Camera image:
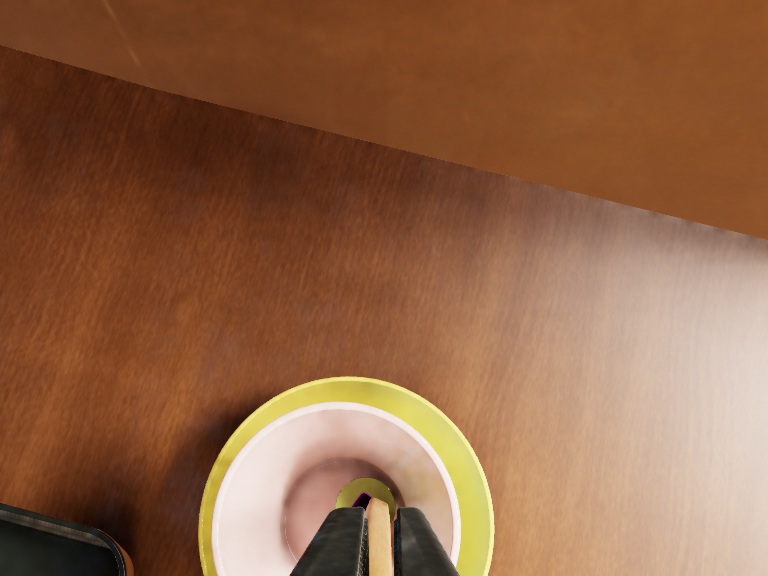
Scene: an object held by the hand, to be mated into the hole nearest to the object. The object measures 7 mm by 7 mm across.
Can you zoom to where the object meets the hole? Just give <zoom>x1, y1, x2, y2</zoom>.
<zoom>330, 440, 430, 540</zoom>
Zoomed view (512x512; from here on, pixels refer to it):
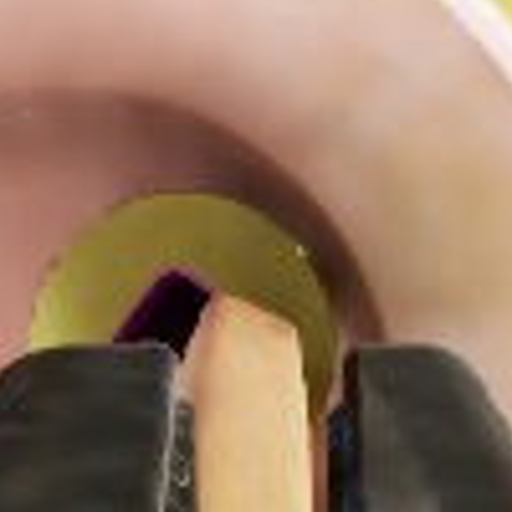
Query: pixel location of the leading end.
[238, 353]
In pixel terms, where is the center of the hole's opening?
[181, 348]
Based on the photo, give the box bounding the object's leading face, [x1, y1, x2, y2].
[174, 286, 303, 420]
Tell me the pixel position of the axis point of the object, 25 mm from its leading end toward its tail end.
[236, 378]
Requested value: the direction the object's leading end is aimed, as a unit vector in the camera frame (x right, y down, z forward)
[0.00, 0.22, 0.98]
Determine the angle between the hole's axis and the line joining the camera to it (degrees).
0.9
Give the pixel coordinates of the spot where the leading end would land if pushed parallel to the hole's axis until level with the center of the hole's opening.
[238, 353]
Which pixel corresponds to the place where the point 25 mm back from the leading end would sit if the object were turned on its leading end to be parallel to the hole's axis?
[239, 350]
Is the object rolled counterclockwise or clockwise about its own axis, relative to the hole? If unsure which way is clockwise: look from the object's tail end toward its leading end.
counterclockwise
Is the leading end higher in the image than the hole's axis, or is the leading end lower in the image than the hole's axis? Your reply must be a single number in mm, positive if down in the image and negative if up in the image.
0
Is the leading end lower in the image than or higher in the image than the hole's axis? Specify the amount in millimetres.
0 mm
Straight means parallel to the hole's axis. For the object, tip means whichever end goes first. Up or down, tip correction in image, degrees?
Down 3.9°
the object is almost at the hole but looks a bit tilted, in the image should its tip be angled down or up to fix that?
its tip should be angled down.
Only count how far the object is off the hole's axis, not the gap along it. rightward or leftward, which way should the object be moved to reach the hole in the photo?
leftward
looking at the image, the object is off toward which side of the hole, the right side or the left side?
the right side
